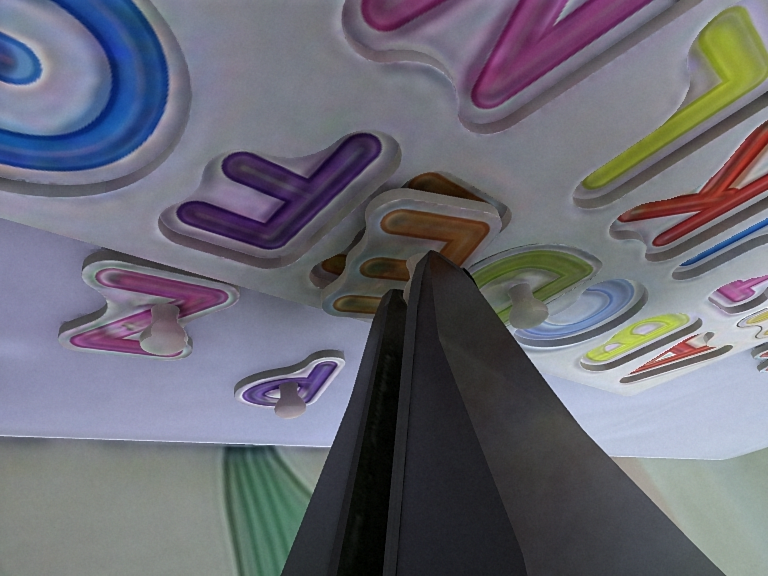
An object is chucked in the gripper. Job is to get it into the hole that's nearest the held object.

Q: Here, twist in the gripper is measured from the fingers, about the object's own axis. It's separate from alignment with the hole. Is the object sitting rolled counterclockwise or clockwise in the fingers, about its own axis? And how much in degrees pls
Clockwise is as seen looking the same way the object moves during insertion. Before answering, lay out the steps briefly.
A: Across its leading end, its midline runs from (341, 252) to (458, 266)
Square in the fingers, that would run from (349, 242) to (449, 275)
So it's rolled about 15° counterclockwise
Answer: 15° counterclockwise
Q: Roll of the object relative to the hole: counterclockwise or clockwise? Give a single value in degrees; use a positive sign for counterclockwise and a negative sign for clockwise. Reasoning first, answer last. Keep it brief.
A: Across its leading end, its midline runs from (341, 252) to (458, 266)
Matched to the hole, that would run from (351, 240) to (447, 276)
So it's rolled about 18° counterclockwise
Answer: 18
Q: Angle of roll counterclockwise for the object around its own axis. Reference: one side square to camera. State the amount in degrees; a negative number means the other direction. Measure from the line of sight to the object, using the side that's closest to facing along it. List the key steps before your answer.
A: Across its leading end, its midline runs from (341, 252) to (458, 266)
Square to the camera, that would run from (339, 274) to (467, 244)
So it's rolled about 32° clockwise
Answer: -32
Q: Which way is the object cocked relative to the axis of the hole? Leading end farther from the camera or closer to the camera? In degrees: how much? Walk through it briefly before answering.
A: If it were straight, the object would be seen about 56° from end-on
It's seen about 56° from end-on
Its back end leans 56 - 56 = 0°
Answer: 0°
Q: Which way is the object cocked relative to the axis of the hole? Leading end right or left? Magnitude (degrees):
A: 0°
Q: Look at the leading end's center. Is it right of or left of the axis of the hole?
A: left
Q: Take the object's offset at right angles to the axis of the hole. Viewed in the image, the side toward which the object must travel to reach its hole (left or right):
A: Right
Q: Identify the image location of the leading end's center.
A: (403, 259)
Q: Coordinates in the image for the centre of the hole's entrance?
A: (408, 249)
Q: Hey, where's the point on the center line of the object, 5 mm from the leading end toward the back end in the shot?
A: (407, 277)
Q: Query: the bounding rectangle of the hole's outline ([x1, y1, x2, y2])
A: [311, 173, 510, 305]
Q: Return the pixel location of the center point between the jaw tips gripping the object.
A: (451, 301)
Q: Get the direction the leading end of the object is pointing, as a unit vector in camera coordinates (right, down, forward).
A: [-0.17, -0.83, 0.53]
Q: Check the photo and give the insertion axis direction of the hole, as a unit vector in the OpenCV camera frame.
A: [-0.18, -0.83, 0.52]
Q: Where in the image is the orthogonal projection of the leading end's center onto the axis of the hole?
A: (410, 257)
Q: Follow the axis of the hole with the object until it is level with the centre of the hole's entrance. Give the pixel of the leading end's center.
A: (401, 252)
